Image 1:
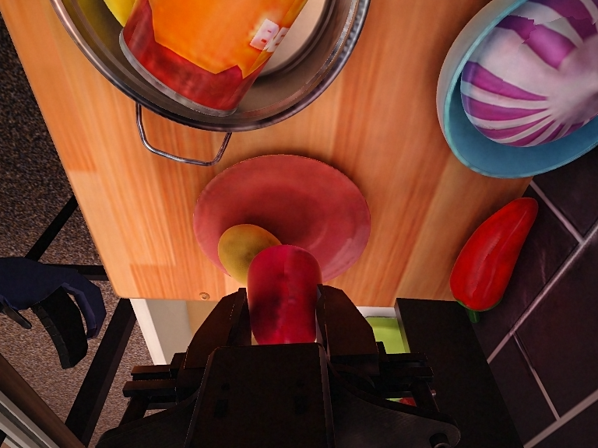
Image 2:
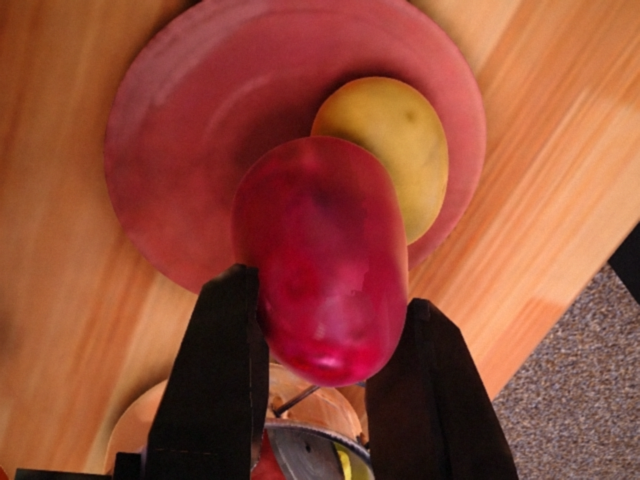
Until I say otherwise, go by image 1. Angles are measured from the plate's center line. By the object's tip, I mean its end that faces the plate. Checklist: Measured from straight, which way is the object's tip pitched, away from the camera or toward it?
The tip is pitched 2° away from the camera.
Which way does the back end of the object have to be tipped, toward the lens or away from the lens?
Away from the lens
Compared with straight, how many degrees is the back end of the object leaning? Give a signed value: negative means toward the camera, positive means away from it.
-2°
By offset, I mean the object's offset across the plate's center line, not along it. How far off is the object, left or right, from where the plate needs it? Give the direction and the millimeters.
2.7 mm right
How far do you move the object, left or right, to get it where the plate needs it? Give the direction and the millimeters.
2.7 mm left
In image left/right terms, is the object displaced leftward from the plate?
No
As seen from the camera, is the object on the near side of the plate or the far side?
far
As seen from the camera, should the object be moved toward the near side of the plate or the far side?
near
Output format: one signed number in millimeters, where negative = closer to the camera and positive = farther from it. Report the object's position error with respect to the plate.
4.1
